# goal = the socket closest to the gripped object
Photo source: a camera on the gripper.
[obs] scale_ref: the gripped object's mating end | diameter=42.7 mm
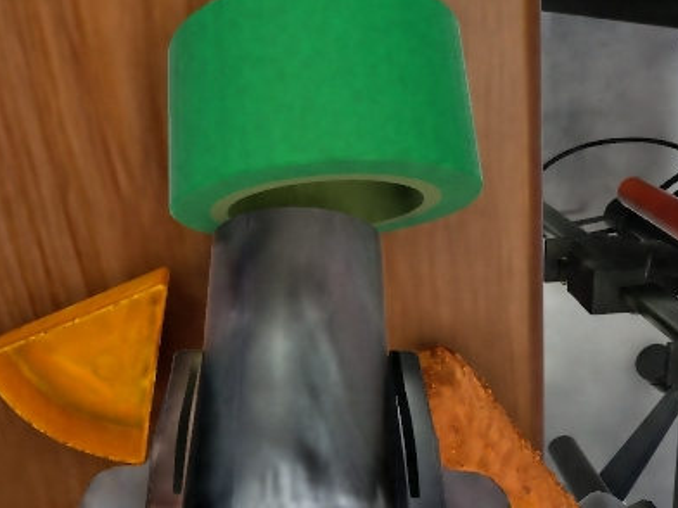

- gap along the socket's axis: 0.0056 m
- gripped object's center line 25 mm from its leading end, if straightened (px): (303, 344)
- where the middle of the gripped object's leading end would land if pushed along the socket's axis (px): (295, 221)
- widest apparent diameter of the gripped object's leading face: 168 px
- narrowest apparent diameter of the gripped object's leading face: 65 px
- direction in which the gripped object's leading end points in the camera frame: [0.03, -0.88, 0.47]
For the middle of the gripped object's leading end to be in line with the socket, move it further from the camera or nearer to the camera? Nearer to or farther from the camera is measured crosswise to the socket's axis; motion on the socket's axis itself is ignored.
nearer
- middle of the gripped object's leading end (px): (296, 243)
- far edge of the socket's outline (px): (324, 229)
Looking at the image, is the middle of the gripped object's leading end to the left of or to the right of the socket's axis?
left
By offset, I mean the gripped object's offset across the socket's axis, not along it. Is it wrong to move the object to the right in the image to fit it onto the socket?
No
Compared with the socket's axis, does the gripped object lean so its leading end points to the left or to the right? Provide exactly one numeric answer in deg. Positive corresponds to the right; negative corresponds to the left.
4
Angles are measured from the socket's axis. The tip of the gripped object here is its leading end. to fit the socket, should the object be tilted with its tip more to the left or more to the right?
left
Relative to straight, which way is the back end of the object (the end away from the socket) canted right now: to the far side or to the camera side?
Camera side
